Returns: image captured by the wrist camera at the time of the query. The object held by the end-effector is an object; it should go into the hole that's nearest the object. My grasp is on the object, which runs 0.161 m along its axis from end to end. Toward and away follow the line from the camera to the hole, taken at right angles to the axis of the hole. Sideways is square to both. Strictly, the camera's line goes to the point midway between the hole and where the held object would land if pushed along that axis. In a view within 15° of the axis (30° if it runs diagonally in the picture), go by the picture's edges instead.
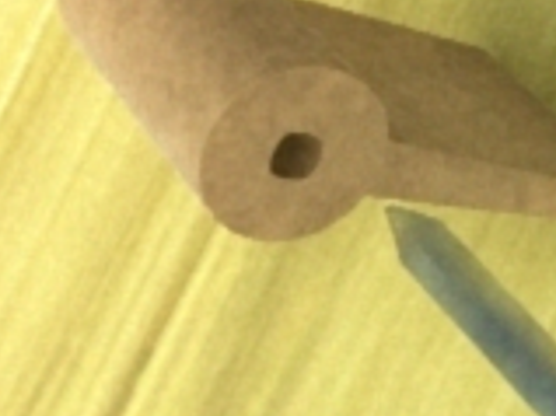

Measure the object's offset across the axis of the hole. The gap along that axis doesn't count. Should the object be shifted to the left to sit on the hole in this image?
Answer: Yes
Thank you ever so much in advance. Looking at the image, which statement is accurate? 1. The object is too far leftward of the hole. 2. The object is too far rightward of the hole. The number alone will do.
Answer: 2
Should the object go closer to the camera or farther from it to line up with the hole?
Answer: Farther
